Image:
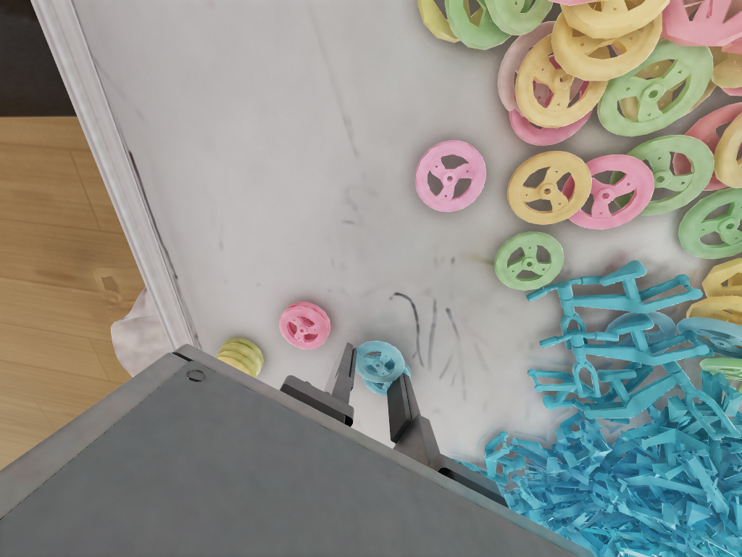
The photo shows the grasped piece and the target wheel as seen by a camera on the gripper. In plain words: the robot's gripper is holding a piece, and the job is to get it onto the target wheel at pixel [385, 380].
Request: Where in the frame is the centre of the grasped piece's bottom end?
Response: [379, 359]
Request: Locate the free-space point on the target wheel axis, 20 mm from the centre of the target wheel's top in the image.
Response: [380, 406]
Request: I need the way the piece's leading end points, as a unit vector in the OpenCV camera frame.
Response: [0.17, -0.47, 0.87]
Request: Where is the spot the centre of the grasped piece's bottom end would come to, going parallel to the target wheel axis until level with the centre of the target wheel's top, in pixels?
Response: [379, 358]
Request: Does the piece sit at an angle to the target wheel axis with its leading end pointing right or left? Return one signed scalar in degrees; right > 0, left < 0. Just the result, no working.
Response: -1
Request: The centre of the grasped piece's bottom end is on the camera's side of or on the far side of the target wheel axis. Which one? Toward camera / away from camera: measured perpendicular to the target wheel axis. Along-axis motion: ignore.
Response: Camera's side
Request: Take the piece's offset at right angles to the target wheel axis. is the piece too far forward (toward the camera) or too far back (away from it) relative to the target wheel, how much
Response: too far forward, 16.8 mm
